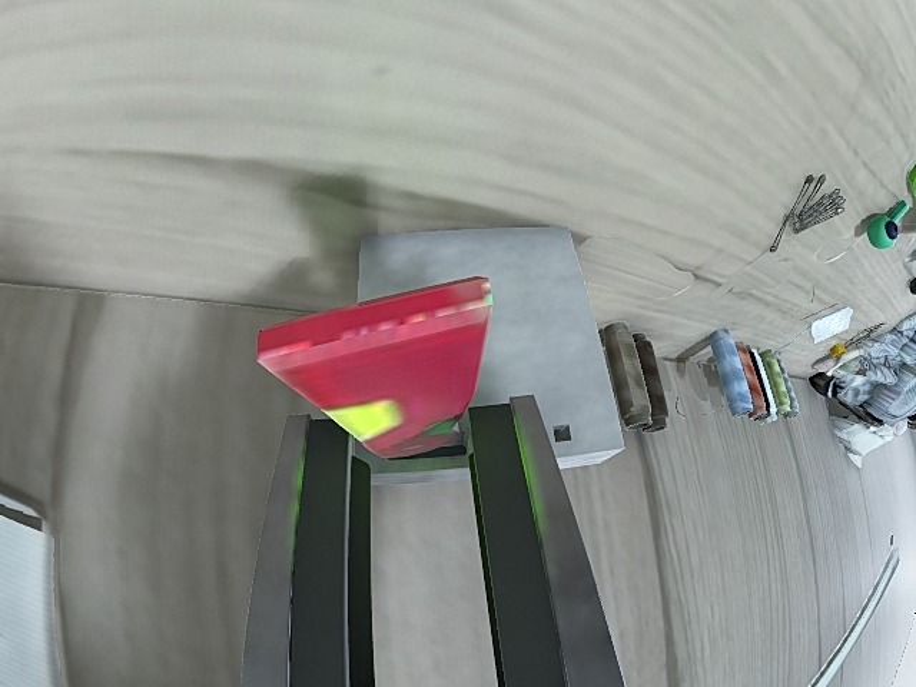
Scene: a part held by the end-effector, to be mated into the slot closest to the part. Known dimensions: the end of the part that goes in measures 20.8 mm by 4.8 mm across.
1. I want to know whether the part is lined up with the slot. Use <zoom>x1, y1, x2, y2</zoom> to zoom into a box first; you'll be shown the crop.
<zoom>310, 280, 540, 510</zoom>
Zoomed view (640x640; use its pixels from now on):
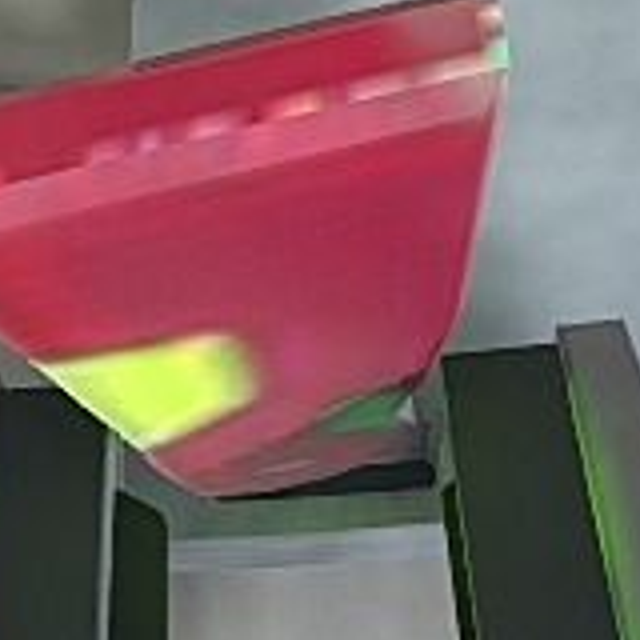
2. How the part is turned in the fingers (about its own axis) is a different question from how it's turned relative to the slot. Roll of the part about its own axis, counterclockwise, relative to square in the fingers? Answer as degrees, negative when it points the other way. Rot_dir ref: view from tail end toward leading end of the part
+9.9
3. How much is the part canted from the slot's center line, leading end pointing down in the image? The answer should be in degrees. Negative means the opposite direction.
-3.2
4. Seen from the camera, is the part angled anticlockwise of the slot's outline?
Yes
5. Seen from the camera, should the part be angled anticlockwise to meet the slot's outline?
No
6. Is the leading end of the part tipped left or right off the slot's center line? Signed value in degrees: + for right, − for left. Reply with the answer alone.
-0.1
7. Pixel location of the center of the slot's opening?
(326, 462)
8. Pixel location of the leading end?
(301, 459)
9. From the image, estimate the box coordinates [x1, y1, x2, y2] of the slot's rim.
[208, 421, 444, 502]
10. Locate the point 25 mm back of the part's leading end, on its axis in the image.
(277, 401)
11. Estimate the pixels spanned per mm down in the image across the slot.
10.3
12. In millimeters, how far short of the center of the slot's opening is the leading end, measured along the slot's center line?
Hard to tell when looking along the axis: probably 0 to 8 mm. A look from the side would help.
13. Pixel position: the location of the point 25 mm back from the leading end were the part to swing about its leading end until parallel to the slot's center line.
(277, 382)
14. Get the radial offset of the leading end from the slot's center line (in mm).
2.1
